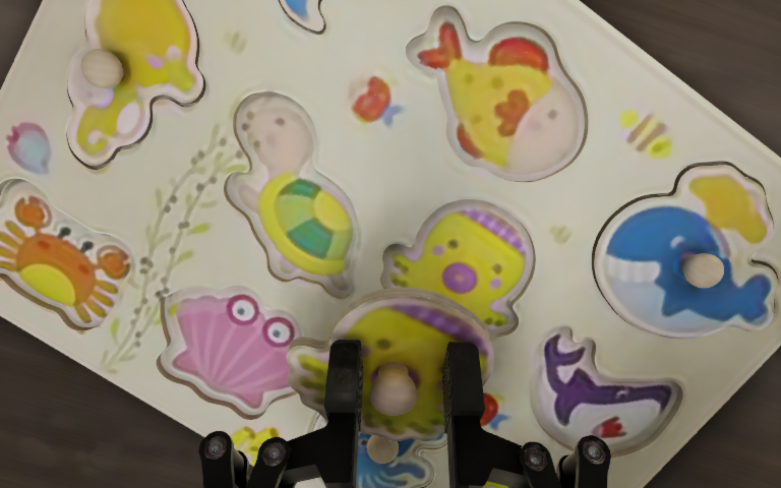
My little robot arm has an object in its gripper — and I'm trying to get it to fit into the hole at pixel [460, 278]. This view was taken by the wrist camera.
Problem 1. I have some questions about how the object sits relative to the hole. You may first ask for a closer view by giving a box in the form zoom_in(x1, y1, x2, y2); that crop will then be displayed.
zoom_in(180, 18, 650, 488)
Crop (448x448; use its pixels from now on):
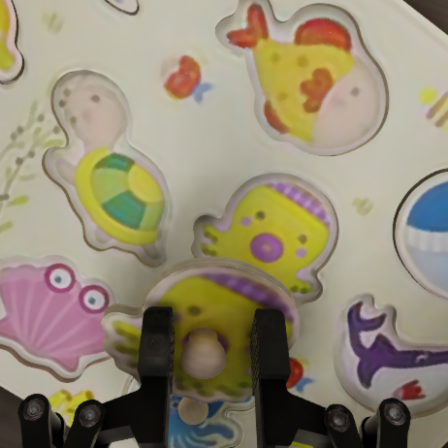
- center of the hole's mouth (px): [267, 247]
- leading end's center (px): [202, 336]
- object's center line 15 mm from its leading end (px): [202, 376]
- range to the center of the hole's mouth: 18.7 cm
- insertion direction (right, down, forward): [0.02, -0.23, 0.97]
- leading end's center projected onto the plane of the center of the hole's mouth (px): [204, 277]
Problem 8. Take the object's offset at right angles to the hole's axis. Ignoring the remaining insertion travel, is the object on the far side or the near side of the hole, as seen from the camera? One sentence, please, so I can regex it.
It is on the far side.
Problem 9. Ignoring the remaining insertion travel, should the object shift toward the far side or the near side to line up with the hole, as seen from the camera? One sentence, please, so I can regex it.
It should shift toward the near side.
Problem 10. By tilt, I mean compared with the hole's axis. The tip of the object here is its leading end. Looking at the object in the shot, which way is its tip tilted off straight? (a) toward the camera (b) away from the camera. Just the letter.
a
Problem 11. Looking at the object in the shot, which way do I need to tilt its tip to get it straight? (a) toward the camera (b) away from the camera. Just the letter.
b
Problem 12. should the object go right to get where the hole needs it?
yes
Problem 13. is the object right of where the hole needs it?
no
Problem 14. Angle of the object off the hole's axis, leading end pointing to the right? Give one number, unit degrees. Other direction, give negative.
+3
